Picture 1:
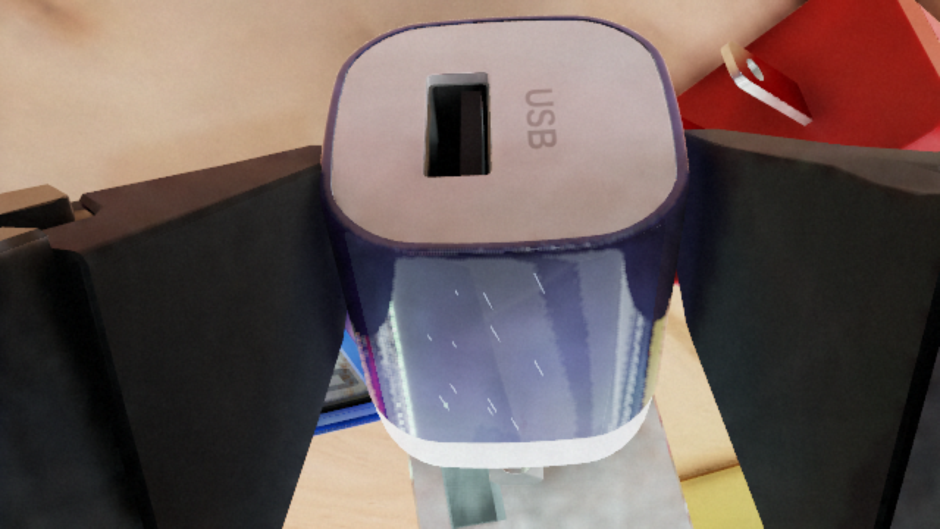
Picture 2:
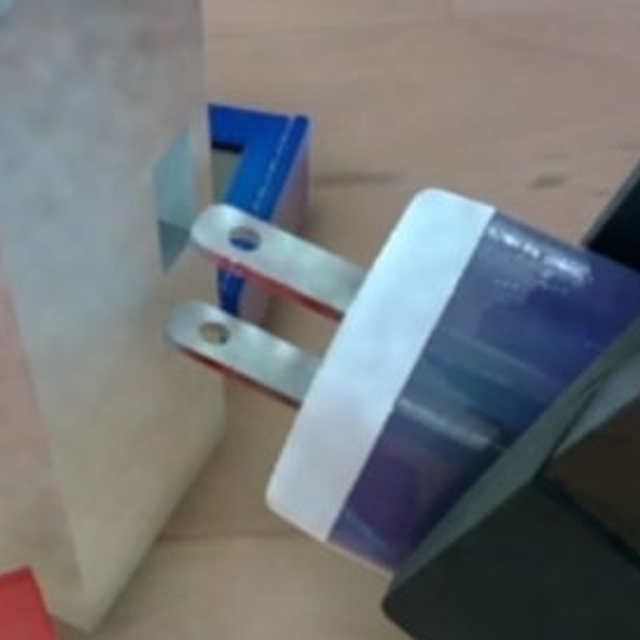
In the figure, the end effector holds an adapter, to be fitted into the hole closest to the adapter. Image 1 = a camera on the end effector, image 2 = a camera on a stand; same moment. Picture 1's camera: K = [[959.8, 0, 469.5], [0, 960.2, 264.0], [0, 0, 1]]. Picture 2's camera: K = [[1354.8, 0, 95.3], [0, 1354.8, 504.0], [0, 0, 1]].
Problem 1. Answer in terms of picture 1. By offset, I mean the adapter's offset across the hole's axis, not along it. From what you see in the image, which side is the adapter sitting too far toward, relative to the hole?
The right

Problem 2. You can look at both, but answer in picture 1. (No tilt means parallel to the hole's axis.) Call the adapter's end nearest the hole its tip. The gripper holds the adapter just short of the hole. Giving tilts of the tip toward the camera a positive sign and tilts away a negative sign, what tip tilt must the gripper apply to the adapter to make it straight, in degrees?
-10°

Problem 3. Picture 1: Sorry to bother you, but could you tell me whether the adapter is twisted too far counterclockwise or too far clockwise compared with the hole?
Clockwise

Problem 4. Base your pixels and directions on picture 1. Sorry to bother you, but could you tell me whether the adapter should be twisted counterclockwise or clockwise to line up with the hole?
Counterclockwise

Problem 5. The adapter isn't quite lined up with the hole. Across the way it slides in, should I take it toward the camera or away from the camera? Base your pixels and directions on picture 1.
toward

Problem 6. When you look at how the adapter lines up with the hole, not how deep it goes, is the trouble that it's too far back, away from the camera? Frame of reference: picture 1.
Yes

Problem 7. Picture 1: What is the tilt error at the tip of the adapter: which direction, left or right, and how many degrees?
Right, 6°

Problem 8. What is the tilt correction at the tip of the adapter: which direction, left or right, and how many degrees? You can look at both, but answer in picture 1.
Left, 6°
